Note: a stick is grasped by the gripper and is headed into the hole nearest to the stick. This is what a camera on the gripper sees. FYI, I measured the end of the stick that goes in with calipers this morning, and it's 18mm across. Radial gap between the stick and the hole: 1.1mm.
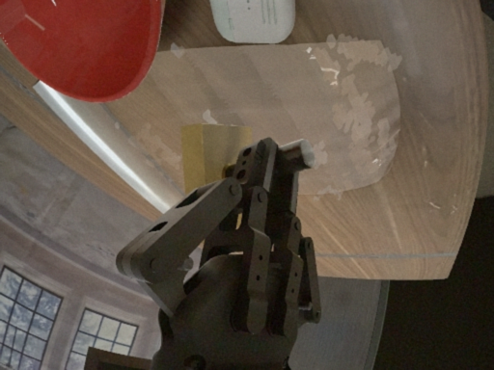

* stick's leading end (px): (233, 177)
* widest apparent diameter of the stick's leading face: 25 px
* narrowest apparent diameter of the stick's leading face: 16 px
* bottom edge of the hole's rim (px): (228, 190)
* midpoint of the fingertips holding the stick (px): (271, 164)
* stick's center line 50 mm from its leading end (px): (291, 158)
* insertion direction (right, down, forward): [-0.88, -0.04, 0.48]
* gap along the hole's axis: 4 mm
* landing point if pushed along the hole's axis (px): (228, 177)
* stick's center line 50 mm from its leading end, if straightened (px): (300, 178)
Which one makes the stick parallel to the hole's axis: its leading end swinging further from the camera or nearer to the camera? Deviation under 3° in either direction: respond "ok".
nearer
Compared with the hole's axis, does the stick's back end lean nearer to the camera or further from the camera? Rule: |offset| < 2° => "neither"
nearer
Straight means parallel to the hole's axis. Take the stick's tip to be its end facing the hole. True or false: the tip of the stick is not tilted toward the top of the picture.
True
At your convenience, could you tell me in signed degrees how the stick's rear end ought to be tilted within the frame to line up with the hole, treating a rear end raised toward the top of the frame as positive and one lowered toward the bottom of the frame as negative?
-14°
